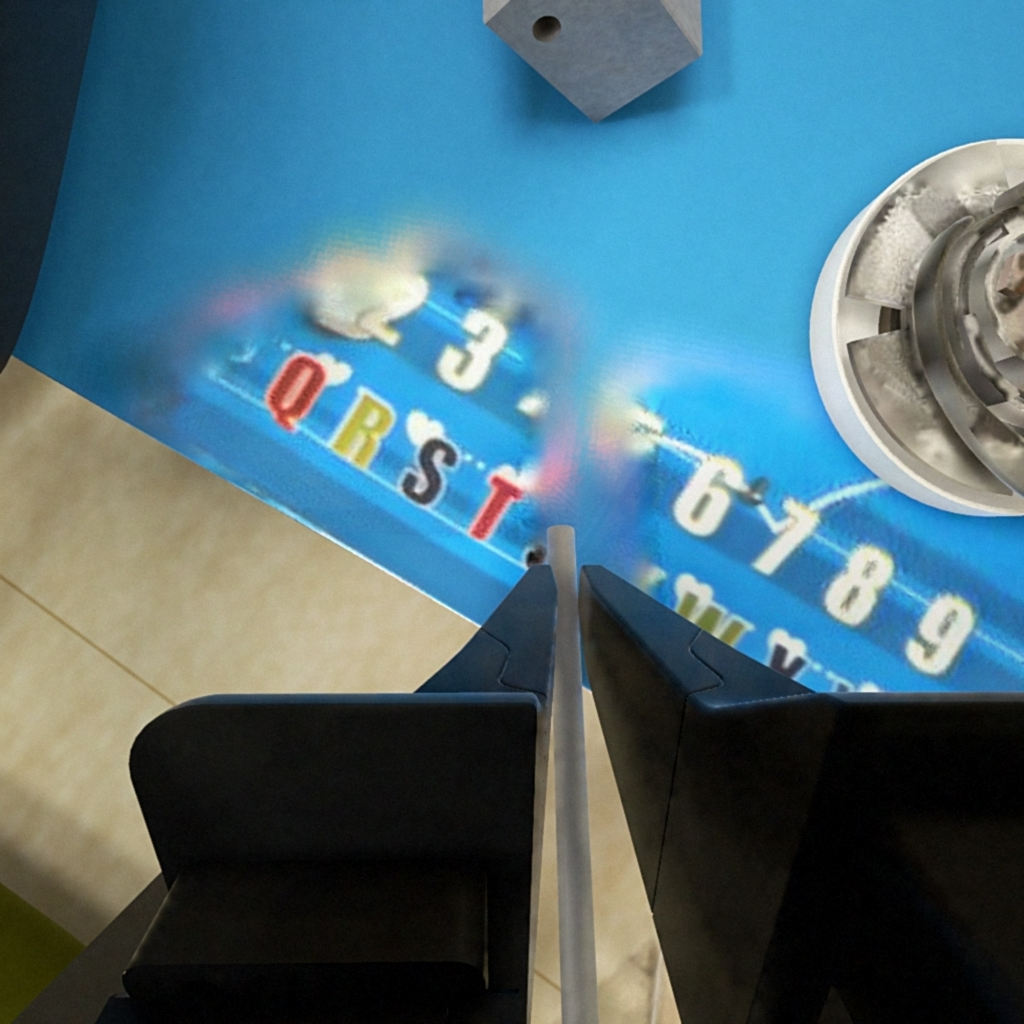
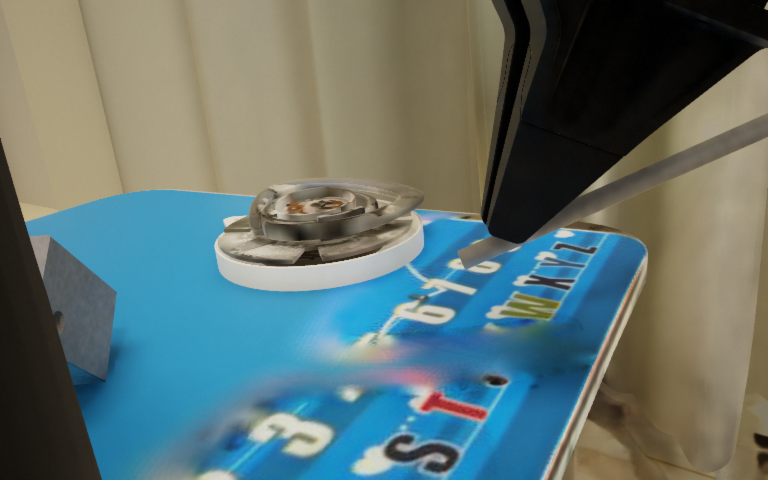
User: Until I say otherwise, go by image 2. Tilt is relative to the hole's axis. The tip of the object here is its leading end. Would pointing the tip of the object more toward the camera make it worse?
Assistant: No
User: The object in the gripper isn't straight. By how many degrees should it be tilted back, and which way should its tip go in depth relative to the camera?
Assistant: 10°, tip toward the camera
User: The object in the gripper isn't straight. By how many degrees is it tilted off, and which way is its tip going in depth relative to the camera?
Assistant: 10°, tip away from the camera
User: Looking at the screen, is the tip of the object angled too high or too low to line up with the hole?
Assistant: Too low
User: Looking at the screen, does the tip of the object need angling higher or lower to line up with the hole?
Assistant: Higher
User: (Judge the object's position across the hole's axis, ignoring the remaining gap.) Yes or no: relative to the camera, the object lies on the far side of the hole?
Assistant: No
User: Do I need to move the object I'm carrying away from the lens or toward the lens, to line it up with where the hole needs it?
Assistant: I need to move it away from the lens.
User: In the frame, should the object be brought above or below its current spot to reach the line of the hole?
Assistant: Below
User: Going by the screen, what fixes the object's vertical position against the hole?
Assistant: Bring it lower
